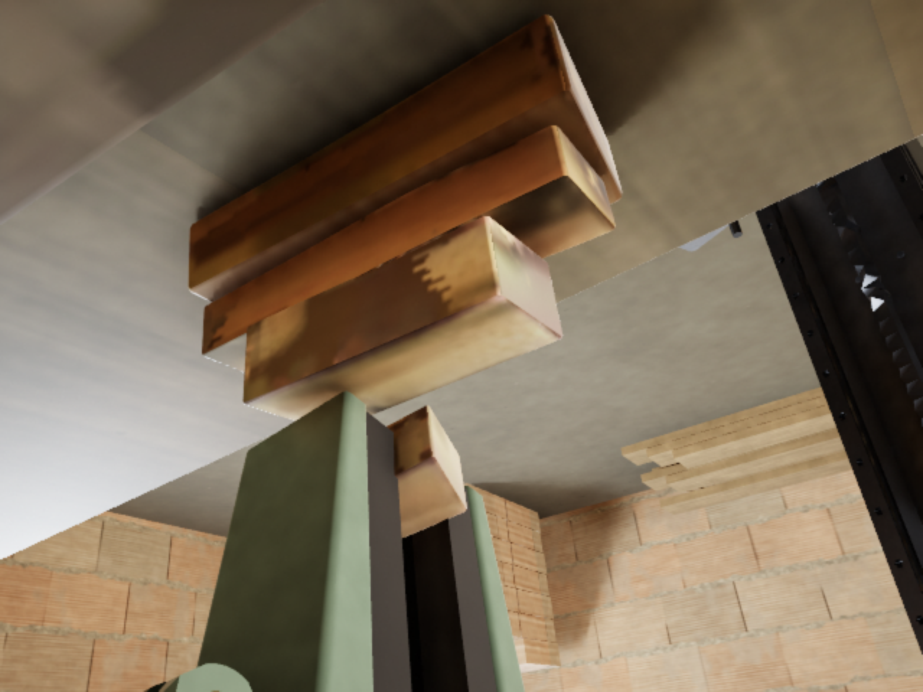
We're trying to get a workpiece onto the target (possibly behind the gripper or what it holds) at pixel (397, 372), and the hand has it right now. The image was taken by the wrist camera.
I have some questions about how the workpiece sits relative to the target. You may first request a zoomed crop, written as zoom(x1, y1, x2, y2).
zoom(170, 120, 700, 650)
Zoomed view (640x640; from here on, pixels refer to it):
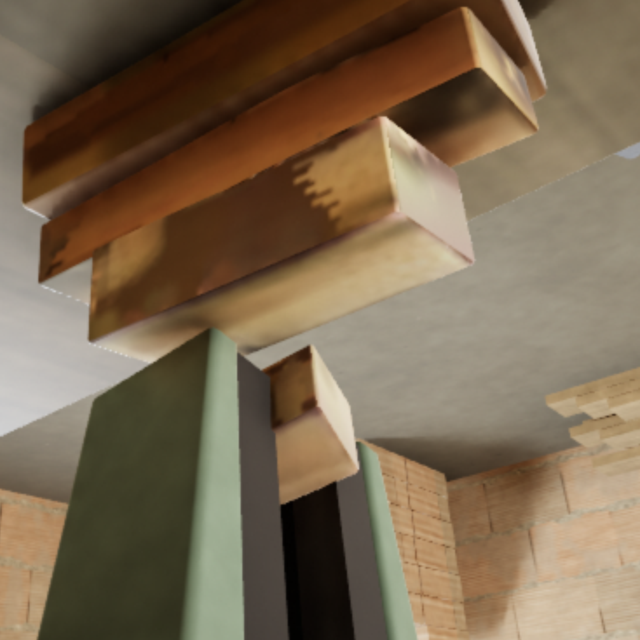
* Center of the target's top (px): [274, 305]
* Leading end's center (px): [273, 399]
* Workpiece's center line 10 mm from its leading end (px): [277, 456]
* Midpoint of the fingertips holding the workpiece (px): [242, 446]
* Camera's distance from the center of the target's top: 11.1 cm
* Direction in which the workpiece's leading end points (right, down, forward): [-0.12, -0.66, 0.74]
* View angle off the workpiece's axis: 50 degrees
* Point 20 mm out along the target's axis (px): [284, 460]
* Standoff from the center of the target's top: 3.9 mm
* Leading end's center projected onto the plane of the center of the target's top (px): [272, 374]
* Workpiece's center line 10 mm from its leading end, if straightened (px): [277, 467]

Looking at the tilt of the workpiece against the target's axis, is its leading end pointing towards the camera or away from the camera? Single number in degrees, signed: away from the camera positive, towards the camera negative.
19

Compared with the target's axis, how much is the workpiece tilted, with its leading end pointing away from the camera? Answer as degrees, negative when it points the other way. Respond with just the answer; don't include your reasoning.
19

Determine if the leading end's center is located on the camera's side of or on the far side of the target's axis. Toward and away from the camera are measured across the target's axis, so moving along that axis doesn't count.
Far side

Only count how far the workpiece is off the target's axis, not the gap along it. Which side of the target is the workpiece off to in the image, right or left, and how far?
Left, 0.9 mm

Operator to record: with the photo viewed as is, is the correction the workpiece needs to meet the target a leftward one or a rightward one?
Rightward
